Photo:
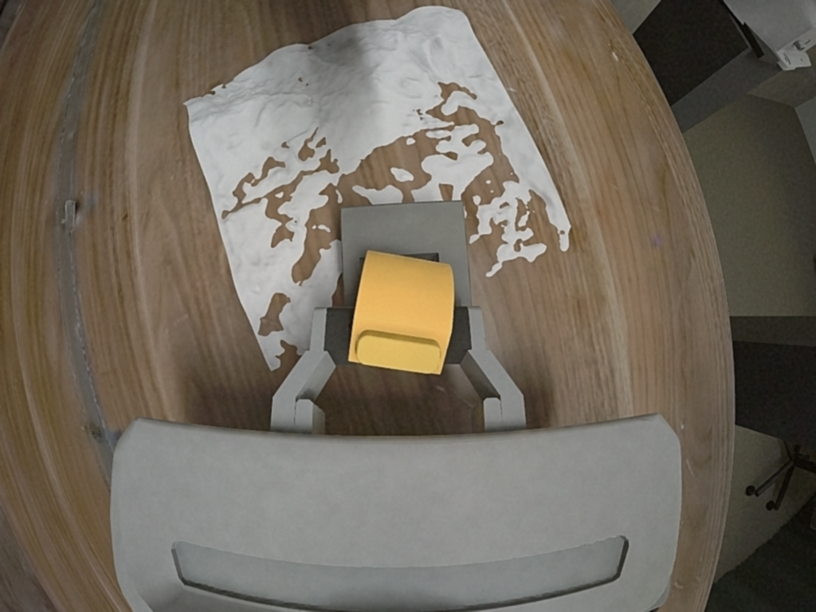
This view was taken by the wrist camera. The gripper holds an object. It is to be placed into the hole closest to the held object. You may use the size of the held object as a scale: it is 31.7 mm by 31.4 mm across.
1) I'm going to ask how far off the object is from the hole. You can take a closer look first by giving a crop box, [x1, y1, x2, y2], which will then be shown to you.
[330, 210, 490, 370]
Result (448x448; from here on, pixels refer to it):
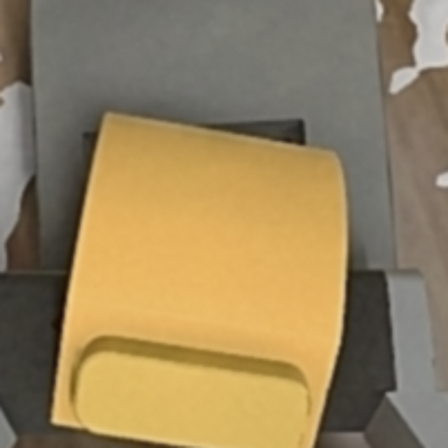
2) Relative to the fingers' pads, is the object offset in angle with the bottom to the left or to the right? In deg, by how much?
0°
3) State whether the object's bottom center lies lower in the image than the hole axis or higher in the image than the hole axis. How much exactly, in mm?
Lower, 0.9 mm
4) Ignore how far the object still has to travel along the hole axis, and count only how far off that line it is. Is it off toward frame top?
No
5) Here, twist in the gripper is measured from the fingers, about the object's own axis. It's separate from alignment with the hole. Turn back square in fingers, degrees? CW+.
-10°
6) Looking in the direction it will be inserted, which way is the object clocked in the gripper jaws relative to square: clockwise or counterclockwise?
Clockwise
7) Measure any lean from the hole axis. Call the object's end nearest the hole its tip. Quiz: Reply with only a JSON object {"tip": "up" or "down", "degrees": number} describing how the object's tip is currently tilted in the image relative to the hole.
{"tip": "up", "degrees": 23}
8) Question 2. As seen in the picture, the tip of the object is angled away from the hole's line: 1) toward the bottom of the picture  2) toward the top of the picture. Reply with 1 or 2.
2
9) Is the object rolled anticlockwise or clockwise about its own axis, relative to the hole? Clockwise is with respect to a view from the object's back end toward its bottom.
Clockwise
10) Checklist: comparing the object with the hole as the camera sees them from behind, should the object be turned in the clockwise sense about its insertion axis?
No
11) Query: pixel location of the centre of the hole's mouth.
(200, 235)
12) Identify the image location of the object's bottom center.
(200, 239)
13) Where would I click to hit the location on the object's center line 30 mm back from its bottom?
(204, 332)
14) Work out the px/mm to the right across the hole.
6.8
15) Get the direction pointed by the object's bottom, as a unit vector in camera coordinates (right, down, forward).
[-0.03, -0.37, 0.93]
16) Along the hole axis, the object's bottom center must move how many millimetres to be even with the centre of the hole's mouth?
Unclear from nearly end-on: roughly 0 to 12 mm. A look from the side would settle it.
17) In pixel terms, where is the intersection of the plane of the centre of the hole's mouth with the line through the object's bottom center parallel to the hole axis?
(200, 241)
